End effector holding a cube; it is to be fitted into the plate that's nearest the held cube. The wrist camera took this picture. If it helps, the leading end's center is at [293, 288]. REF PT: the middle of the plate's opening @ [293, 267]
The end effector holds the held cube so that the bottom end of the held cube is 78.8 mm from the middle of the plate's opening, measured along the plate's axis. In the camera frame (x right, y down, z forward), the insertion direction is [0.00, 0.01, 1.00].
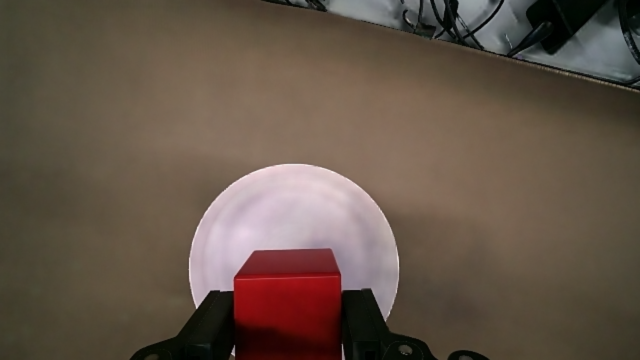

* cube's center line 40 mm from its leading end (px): [289, 319]
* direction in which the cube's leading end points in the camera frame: [-0.05, 0.00, 1.00]
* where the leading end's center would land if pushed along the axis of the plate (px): [301, 256]
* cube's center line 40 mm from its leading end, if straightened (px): [285, 318]
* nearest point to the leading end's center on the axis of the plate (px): [281, 304]

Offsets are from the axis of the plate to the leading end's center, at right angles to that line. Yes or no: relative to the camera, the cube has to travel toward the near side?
No

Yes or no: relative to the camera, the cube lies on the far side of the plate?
No

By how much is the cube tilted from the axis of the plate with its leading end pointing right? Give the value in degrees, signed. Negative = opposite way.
-3
